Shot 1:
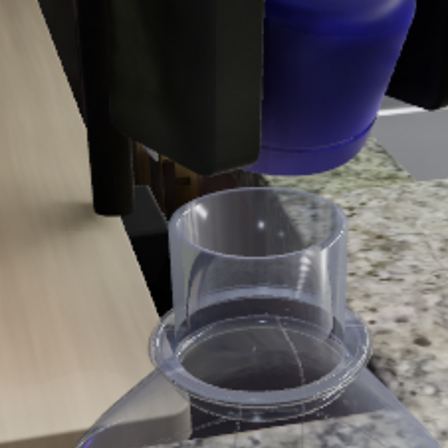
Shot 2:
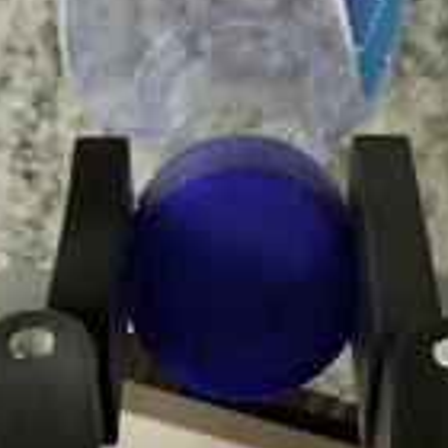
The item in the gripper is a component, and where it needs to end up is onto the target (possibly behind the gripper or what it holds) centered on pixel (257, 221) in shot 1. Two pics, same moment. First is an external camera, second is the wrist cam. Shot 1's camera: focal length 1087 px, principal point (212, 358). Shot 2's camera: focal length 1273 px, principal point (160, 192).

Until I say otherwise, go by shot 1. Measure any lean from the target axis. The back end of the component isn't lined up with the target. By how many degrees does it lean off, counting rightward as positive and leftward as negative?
+14°

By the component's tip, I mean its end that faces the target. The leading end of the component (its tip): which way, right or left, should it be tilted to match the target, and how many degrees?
Right, 14°

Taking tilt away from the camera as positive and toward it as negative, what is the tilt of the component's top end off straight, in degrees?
-18°

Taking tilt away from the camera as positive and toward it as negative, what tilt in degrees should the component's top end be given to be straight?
+18°

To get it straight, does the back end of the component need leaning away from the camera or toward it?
Away from the camera
